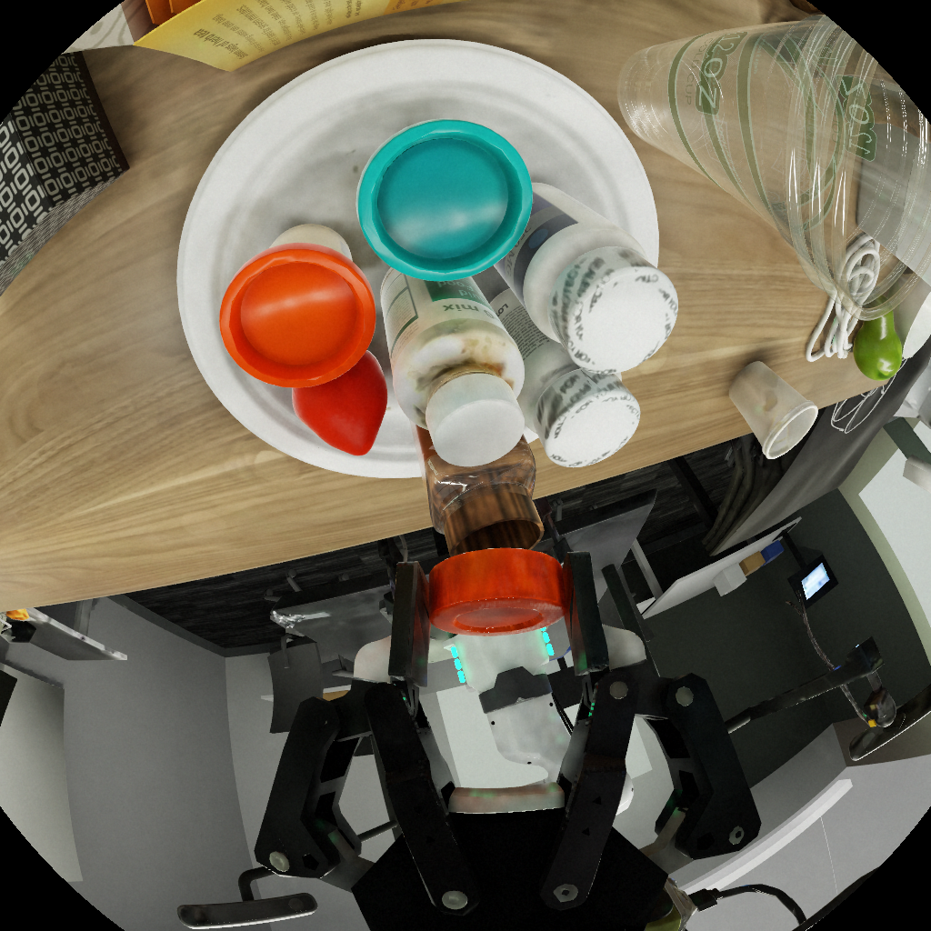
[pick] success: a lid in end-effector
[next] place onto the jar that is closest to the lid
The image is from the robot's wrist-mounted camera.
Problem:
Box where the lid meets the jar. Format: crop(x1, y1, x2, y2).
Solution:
crop(350, 430, 590, 670)
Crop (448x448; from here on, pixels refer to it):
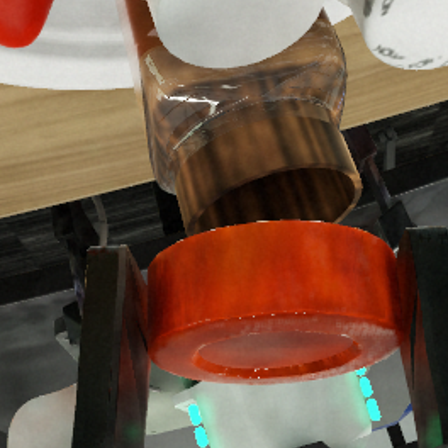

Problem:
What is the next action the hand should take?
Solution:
Tilt the lid's rear end 13 degrees to the right, pivoting on its leading end. Shift the lid 4.3 mm to the right and 12.1 mm further from the camera. Then push it straight on.
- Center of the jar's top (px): (276, 215)
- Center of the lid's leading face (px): (271, 274)
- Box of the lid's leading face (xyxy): [147, 219, 395, 315]
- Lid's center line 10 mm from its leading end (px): (275, 327)
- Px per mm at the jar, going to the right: 5.0
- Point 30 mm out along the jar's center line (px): (322, 352)
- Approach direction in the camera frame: [-0.25, -0.75, 0.61]
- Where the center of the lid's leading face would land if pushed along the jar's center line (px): (246, 196)
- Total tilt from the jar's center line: 13 degrees
